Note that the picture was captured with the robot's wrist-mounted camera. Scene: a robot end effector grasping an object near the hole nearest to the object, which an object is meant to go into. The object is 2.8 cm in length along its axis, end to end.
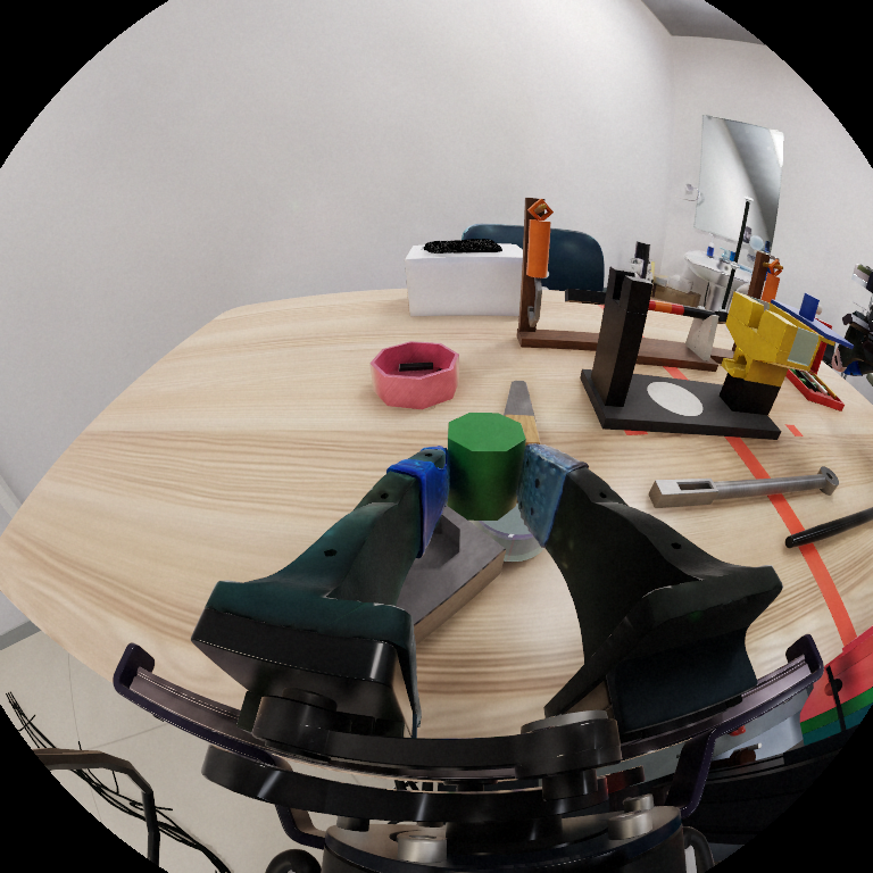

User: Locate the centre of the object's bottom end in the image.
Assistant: (481, 497)

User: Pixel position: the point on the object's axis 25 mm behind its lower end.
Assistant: (485, 438)

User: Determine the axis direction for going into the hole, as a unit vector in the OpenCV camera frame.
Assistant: [0.03, 0.79, 0.62]

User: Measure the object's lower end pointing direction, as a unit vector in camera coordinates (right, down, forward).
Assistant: [0.01, 0.85, 0.52]

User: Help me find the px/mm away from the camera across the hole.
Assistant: 1.9

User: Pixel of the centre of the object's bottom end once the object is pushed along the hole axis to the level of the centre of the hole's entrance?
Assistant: (476, 544)

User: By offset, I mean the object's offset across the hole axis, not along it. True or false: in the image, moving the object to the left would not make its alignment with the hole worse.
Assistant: True

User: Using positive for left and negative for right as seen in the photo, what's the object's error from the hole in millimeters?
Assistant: -21.5 mm

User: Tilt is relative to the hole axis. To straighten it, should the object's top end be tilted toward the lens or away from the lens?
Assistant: Toward the lens, 7 degrees.

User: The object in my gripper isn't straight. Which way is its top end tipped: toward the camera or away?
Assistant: Away from the camera.

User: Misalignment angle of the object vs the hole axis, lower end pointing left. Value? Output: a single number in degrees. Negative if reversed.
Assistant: 1

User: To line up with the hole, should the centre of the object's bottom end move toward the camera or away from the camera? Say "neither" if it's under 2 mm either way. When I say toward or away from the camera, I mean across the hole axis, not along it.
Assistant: Away

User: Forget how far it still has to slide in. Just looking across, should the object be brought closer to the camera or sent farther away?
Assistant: farther away
